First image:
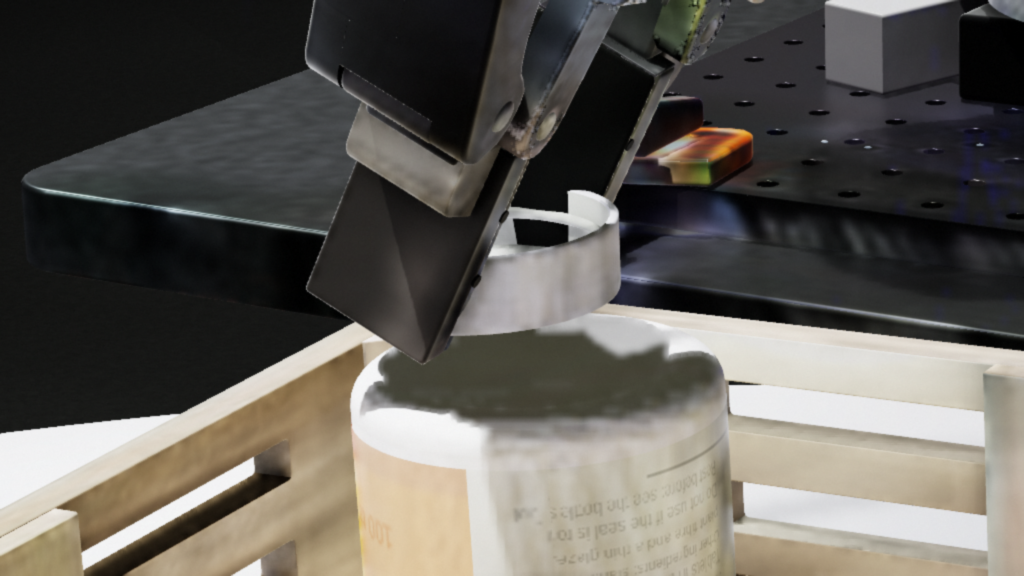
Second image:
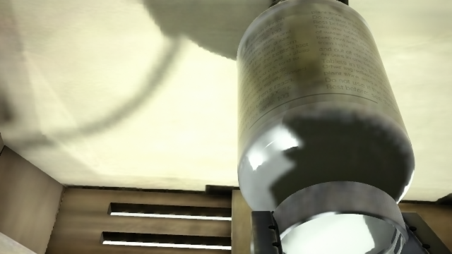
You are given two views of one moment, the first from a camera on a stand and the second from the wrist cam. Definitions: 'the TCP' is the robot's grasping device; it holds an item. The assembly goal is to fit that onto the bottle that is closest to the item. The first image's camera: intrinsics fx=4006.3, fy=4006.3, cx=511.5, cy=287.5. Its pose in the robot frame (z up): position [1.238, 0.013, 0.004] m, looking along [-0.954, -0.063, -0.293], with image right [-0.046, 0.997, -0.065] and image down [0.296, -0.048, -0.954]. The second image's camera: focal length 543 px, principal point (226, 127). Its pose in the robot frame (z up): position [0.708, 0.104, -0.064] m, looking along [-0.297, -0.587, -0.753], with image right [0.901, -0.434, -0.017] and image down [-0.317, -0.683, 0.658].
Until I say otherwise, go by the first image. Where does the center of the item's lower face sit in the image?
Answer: (486, 295)

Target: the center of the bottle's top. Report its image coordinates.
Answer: (535, 361)

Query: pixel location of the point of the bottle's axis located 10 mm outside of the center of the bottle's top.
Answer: (531, 297)

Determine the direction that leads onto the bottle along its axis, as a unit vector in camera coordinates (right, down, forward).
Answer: [0.06, 0.95, 0.29]

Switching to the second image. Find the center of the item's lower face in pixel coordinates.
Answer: (334, 224)

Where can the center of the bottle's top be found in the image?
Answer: (326, 185)

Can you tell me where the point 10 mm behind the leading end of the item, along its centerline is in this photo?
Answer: (339, 251)

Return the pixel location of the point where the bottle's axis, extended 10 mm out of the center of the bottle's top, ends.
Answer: (330, 209)

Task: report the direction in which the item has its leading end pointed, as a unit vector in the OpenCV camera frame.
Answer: [0.02, -0.66, 0.75]

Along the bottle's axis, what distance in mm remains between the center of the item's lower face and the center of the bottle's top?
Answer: 10 mm

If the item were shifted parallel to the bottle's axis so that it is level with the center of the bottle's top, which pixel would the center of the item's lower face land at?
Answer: (330, 198)

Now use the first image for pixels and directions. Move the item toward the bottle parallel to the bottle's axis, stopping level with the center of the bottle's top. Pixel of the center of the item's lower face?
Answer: (491, 361)

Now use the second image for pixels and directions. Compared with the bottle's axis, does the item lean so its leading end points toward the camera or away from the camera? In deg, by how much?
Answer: 0 deg

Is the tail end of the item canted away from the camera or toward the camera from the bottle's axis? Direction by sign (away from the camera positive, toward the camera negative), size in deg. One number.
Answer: 0

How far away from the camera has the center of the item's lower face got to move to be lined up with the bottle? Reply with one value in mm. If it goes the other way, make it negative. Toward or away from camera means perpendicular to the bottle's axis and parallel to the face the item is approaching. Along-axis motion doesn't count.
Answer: -7

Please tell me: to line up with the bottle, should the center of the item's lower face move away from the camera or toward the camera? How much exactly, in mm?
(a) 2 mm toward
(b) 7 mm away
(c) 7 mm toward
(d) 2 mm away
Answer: c

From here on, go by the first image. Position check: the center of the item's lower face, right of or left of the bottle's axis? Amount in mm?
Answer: 7 mm left

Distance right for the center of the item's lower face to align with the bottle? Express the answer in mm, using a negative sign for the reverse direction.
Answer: 7
